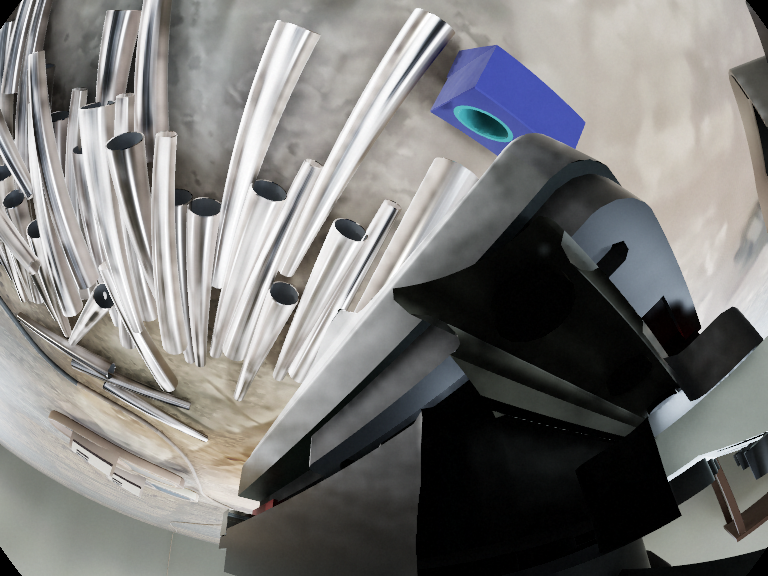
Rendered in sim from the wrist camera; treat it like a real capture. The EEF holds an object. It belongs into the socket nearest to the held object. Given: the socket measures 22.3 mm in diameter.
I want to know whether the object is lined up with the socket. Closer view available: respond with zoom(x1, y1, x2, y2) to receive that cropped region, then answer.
zoom(370, 90, 580, 300)
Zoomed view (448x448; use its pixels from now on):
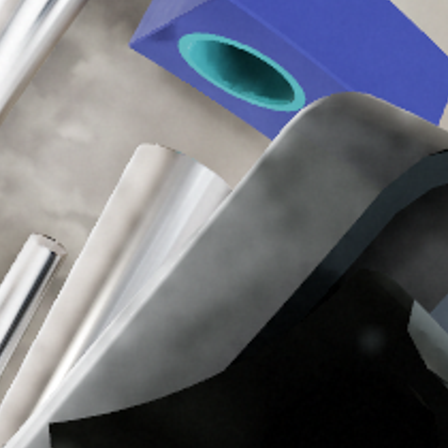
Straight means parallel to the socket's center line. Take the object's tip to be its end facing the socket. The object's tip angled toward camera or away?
away
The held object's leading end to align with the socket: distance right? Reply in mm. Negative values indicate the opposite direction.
0.6
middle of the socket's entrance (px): (241, 73)
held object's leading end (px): (187, 174)
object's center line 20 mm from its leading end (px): (135, 265)
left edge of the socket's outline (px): (188, 47)
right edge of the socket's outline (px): (293, 101)
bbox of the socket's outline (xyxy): [188, 40, 295, 105]
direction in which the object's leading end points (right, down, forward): [0.49, -0.86, -0.13]
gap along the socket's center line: 23.5 mm
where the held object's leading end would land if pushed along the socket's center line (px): (239, 71)
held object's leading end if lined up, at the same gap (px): (189, 176)
